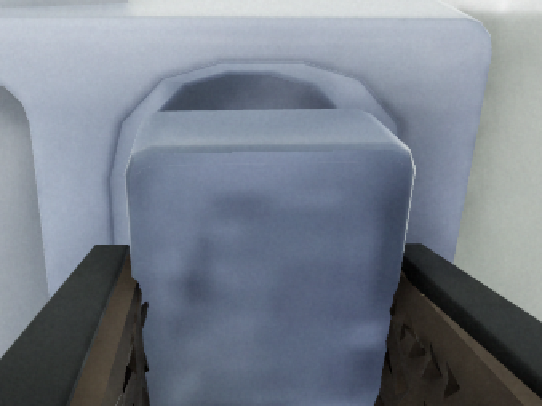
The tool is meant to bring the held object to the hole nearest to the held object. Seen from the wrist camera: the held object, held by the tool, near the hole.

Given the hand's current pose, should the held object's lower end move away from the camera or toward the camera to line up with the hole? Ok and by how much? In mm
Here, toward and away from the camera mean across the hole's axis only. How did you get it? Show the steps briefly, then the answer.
Leading end at (253, 236), hole at (255, 237)
Gap along the axis ≈ 3.5 mm
Pushed straight in, it lands at (251, 227)
Its miss has a component of 11.2 px toward the camera
Scale that way ≈ 7.18 px/mm
Offset = 11.2 / 7.18 = 1.6 mm
So: 1.6 mm away
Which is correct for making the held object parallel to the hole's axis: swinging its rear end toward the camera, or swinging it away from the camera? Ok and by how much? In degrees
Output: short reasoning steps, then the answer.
If it were straight, the held object would be seen about 21° from end-on
It's seen about 23° from end-on
Its rear end leans 23 - 21 = 2° away from the camera, so its leading end points toward the camera
So: 2° toward
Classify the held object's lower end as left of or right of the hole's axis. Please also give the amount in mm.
0.3 mm left
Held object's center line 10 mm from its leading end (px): (260, 271)
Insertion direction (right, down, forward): [-0.01, -0.44, 0.90]
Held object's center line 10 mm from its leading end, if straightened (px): (260, 267)
